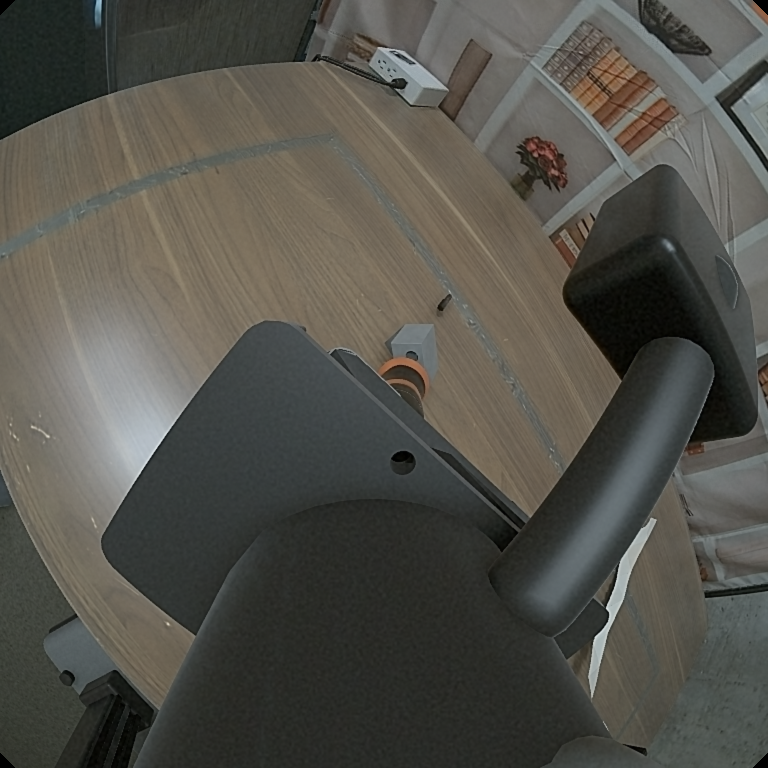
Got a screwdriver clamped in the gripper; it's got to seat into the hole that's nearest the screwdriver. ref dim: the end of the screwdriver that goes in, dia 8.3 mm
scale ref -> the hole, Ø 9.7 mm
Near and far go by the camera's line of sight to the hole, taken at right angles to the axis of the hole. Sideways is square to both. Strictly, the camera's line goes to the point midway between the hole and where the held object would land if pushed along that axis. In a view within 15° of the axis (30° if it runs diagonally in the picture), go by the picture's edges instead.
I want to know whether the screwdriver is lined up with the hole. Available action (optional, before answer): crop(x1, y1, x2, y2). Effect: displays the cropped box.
crop(360, 320, 460, 420)
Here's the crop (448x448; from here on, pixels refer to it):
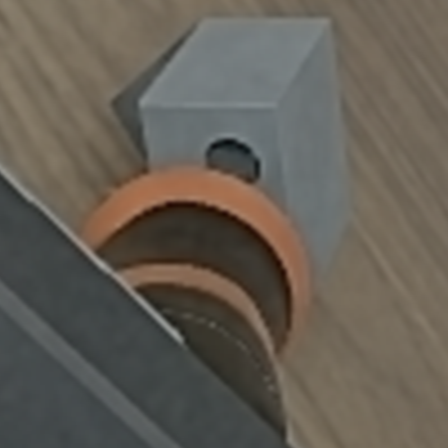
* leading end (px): (231, 167)
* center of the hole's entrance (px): (232, 164)
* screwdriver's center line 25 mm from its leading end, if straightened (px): (182, 245)
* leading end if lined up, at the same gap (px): (230, 168)
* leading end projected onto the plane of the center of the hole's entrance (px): (233, 164)
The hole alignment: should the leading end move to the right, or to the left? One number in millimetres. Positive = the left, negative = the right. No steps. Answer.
0
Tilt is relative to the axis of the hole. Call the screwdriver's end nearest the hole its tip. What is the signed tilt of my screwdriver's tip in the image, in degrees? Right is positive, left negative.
-4°
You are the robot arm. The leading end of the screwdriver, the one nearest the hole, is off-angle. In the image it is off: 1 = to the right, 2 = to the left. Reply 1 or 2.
2
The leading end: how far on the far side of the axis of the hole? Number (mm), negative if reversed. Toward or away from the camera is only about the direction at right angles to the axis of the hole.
0
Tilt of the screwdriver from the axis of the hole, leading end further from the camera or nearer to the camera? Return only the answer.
further
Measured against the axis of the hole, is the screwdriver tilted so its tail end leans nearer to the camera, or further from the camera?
nearer
